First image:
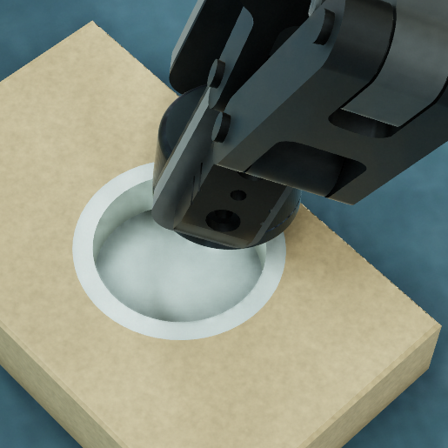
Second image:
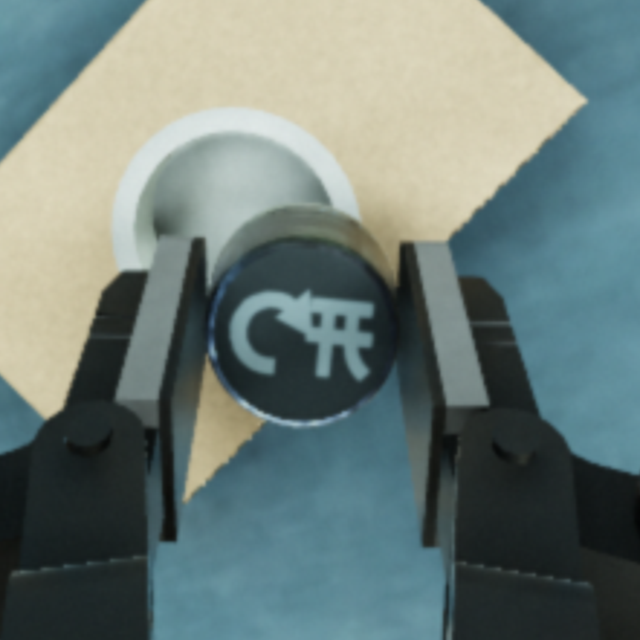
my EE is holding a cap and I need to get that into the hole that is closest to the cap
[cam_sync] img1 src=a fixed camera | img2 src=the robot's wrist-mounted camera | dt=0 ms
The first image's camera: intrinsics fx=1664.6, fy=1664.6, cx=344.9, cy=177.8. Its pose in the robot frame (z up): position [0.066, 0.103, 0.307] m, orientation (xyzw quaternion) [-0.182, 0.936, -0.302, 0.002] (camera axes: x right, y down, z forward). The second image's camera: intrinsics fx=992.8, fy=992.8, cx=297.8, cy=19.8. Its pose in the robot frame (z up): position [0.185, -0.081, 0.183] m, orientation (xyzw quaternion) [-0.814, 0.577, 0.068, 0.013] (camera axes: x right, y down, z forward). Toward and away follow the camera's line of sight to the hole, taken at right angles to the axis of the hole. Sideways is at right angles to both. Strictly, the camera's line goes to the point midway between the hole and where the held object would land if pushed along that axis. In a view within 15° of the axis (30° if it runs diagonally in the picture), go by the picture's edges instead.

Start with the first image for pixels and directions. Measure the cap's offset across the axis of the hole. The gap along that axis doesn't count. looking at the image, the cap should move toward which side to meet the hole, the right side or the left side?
the left side
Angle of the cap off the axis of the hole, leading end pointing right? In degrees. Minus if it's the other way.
0
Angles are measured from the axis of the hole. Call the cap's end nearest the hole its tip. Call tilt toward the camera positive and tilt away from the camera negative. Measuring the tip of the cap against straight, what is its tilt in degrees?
+6°
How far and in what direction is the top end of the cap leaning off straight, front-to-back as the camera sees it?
6° away from the camera
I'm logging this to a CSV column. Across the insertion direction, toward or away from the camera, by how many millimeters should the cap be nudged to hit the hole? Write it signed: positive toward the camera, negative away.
12
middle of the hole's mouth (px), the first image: x=180, y=246
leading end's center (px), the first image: x=226, y=192
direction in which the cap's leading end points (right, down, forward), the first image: [-0.11, 0.65, 0.75]
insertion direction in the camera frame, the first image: [-0.11, 0.57, 0.82]
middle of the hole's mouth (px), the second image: x=234, y=233
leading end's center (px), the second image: x=302, y=292
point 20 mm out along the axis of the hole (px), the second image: x=209, y=269
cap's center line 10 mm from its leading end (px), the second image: x=302, y=313
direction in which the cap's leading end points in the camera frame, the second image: [0.02, -0.06, 1.00]
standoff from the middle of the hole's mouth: 3 mm
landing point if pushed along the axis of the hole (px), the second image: x=305, y=286
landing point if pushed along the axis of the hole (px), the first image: x=226, y=200
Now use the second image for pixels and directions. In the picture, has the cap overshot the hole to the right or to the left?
It has overshot to the right.
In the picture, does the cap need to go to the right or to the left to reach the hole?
It needs to go to the left.
